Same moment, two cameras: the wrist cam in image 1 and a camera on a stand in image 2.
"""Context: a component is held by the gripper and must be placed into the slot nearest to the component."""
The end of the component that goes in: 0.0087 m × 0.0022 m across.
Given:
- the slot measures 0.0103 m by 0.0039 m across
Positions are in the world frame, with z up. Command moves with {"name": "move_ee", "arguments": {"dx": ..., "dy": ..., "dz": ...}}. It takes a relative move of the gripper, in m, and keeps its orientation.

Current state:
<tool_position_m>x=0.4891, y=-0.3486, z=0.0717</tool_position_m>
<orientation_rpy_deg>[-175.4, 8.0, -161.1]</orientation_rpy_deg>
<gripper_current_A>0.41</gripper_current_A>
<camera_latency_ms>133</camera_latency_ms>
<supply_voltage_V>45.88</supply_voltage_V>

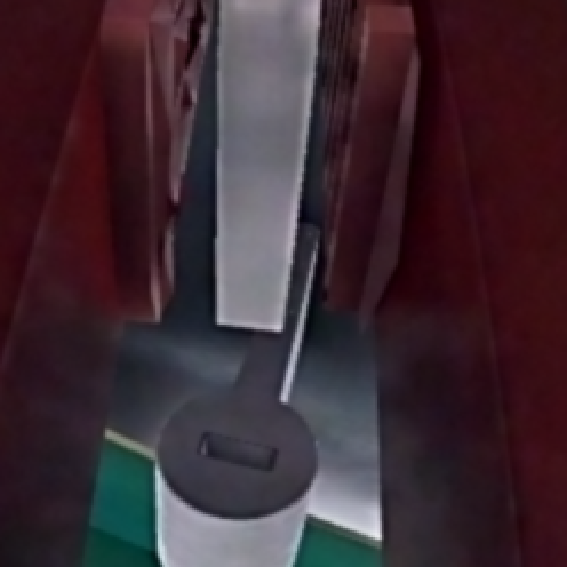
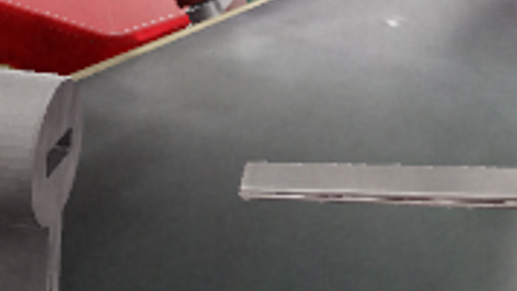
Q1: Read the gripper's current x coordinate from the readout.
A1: 0.4891
